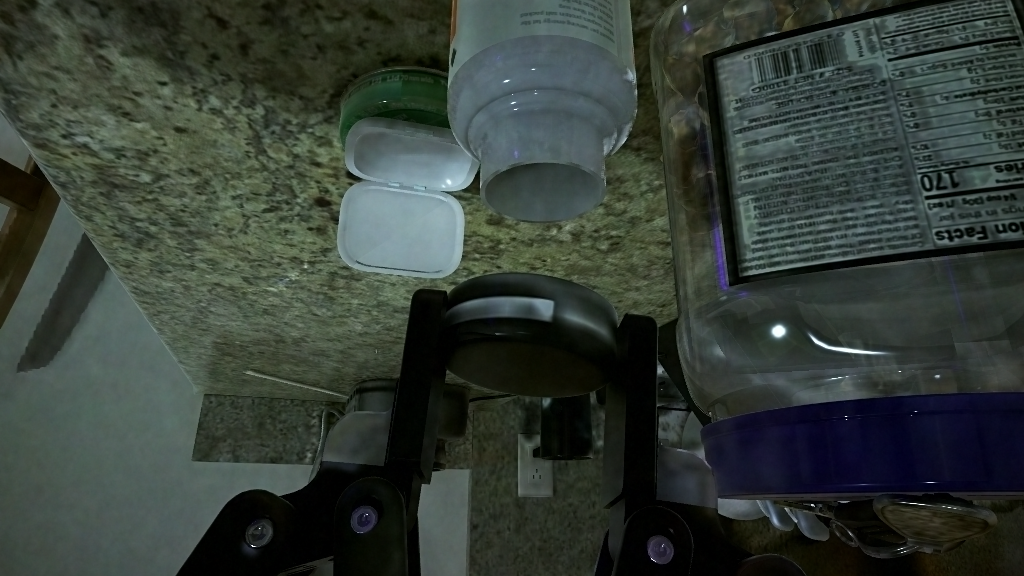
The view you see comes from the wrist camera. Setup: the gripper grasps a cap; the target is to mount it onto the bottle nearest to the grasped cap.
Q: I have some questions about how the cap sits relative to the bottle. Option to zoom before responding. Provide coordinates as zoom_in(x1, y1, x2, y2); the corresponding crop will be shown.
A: zoom_in(330, 60, 730, 460)
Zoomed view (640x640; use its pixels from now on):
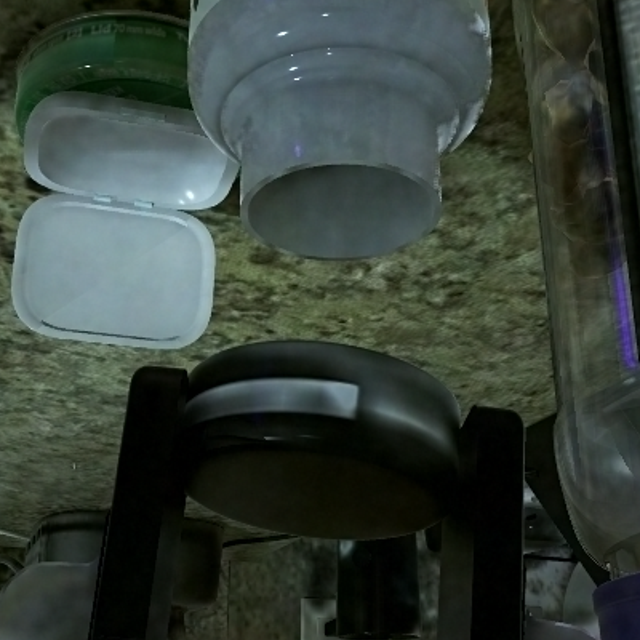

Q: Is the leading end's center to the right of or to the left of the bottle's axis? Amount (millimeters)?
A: Left, 3.1 mm

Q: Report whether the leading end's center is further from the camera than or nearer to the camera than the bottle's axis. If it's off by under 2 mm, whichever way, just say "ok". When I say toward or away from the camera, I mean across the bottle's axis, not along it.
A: ok

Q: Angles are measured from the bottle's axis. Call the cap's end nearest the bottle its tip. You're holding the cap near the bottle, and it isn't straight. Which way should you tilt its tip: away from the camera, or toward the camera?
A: toward

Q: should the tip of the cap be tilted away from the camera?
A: no

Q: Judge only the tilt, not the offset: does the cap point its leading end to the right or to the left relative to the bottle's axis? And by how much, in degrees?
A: Right, 6.2°

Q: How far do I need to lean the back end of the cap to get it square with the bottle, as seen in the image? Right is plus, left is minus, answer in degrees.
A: 6.2°
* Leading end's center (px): (321, 405)
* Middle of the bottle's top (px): (340, 215)
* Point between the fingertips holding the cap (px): (320, 412)
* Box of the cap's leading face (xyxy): [185, 337, 460, 457]
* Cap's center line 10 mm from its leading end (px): (314, 468)
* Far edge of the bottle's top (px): (339, 261)
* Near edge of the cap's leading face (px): (321, 338)
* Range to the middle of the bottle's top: 15.1 cm
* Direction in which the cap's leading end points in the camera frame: [0.12, -0.88, 0.45]
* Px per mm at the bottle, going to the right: 6.4
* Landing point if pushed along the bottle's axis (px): (320, 217)
